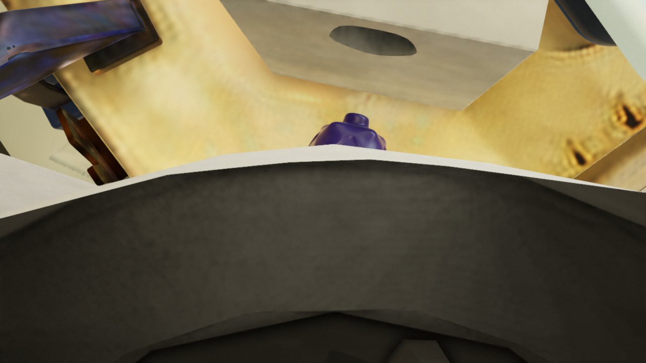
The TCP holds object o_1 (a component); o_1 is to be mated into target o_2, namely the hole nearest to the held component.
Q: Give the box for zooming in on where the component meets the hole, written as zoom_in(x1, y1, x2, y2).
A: zoom_in(300, 0, 470, 170)
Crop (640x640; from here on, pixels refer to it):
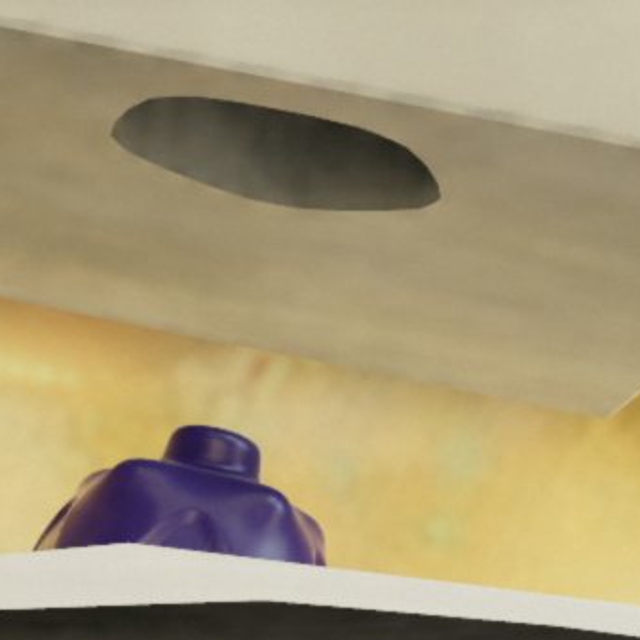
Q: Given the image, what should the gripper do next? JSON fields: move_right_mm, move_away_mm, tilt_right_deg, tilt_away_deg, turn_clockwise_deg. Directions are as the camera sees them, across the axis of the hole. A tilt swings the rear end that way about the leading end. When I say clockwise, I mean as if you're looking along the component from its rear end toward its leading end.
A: {"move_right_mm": -0.2, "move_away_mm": 1.9, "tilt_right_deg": 1, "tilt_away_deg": 3, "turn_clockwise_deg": 0}
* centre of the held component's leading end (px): [219, 430]
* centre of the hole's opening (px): [275, 159]
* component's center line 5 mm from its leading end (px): [204, 494]
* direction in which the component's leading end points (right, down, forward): [0.23, -0.97, 0.05]
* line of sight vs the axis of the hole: 74.3°
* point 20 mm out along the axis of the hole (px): [220, 414]
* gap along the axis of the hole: 21.5 mm
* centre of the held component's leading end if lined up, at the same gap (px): [216, 433]
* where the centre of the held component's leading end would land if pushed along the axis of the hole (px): [278, 152]
